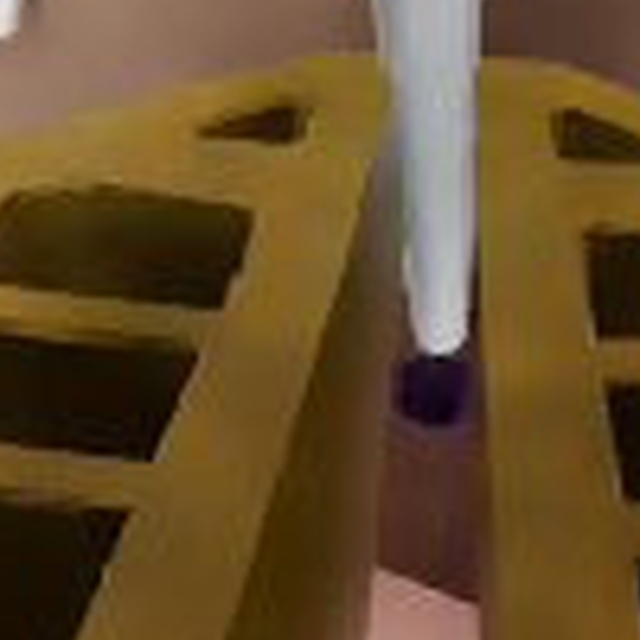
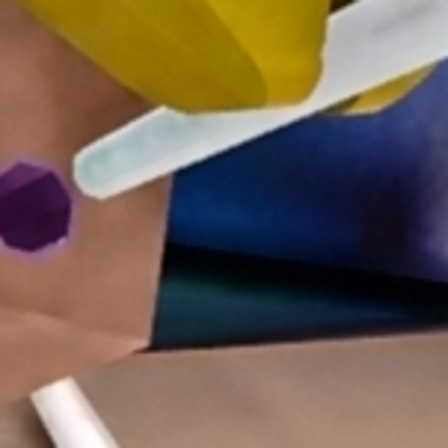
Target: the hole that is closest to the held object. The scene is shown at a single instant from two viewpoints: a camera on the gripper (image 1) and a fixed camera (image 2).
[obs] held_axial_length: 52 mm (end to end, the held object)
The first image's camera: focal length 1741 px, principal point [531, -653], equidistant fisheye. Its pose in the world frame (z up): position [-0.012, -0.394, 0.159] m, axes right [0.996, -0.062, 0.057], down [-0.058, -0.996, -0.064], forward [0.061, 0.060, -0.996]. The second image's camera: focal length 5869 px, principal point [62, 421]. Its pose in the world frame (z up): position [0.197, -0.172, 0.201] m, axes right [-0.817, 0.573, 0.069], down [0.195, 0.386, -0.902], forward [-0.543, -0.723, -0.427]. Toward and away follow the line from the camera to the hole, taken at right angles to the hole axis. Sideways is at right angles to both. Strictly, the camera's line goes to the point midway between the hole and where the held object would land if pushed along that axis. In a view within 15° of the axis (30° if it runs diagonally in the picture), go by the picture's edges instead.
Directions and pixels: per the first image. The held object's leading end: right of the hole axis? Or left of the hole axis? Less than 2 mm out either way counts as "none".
none
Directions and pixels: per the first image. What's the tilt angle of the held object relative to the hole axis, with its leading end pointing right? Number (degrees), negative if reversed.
5
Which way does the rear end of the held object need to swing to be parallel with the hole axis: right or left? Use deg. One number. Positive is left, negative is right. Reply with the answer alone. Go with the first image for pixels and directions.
-5
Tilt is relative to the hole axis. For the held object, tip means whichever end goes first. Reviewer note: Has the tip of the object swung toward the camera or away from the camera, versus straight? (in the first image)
The tip has swung 2° away from the camera.
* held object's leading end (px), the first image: [440, 337]
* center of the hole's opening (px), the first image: [436, 389]
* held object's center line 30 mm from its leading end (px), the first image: [431, 100]
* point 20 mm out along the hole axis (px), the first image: [461, 259]
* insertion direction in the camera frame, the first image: [-0.12, 0.86, 0.50]
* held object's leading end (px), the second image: [90, 175]
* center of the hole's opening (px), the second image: [29, 208]
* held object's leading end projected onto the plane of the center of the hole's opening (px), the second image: [34, 203]
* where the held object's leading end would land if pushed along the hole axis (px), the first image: [430, 392]
